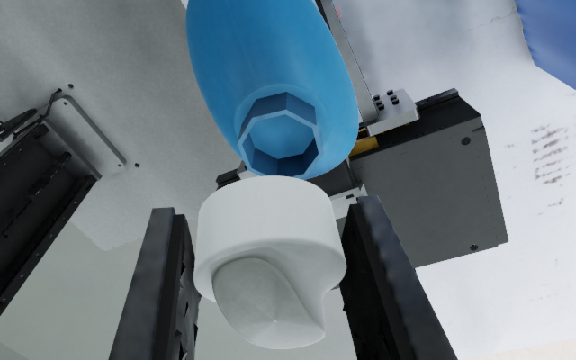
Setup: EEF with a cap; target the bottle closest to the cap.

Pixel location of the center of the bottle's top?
x=280, y=149
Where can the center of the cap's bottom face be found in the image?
x=266, y=217
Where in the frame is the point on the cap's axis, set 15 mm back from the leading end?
x=271, y=276
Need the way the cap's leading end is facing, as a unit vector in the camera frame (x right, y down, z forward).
[-0.11, -0.78, 0.62]
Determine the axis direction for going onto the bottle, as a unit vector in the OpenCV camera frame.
[0.02, -0.60, 0.80]
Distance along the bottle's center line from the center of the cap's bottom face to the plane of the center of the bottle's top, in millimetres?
32 mm
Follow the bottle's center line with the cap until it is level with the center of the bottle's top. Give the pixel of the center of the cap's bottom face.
x=272, y=147
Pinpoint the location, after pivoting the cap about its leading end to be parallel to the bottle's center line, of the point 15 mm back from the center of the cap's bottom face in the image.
x=261, y=267
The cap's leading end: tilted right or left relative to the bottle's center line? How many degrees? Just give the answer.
8.2 degrees left
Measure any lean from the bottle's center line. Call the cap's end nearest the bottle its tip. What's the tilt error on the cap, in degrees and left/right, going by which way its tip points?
8.2° left
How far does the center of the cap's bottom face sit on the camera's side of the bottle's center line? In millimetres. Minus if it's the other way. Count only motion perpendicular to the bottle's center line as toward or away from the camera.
0
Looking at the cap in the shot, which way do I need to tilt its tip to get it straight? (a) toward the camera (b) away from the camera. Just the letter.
b
